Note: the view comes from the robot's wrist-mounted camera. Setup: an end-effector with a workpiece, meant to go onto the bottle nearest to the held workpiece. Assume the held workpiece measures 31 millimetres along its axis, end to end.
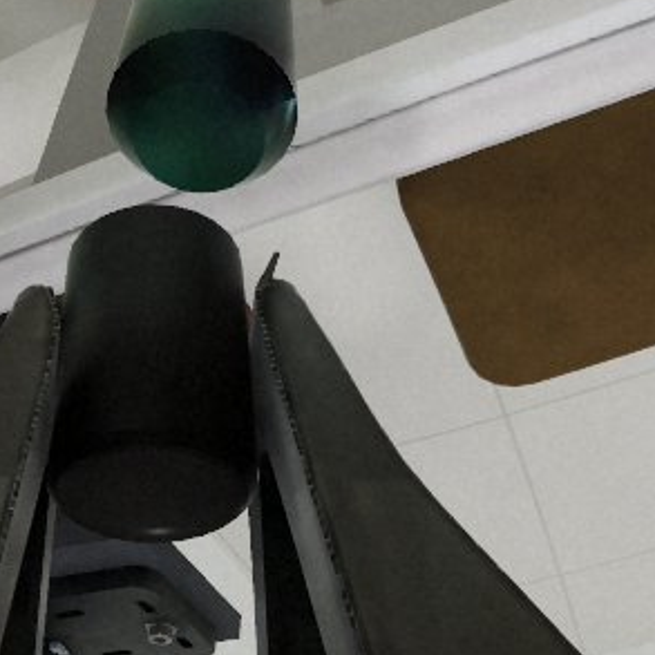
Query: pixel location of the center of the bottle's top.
(198, 139)

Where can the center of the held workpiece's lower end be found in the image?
(154, 269)

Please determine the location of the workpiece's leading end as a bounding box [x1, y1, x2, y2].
[67, 204, 242, 327]

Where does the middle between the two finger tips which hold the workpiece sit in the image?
(155, 317)

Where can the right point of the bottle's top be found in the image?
(269, 149)

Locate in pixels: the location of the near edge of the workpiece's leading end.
(163, 204)

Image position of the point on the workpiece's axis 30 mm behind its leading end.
(152, 485)

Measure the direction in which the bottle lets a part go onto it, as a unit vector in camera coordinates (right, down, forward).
[0.13, -0.64, 0.76]

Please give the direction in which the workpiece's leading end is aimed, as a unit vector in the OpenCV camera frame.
[0.03, -0.68, 0.73]

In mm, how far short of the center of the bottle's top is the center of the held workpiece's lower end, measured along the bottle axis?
28 mm

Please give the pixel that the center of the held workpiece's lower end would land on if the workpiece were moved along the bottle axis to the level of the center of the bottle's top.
(174, 140)

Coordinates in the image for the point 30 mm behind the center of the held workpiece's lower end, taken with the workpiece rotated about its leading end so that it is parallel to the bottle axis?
(122, 474)

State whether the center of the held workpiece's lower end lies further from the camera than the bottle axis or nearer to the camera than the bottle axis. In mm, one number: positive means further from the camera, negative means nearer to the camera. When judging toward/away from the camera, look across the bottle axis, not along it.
1

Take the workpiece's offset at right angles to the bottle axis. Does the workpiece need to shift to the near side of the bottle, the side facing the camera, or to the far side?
near

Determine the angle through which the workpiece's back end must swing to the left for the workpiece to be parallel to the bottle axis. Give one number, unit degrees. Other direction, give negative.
6

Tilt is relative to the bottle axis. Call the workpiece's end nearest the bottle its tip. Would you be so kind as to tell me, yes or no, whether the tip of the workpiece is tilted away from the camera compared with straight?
No

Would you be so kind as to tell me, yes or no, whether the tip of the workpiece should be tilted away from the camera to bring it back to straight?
Yes

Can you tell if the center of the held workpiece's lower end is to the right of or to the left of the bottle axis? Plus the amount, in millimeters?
Left, 3 mm

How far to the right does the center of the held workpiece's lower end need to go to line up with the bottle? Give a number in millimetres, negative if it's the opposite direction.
3

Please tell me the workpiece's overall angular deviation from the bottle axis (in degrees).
6°
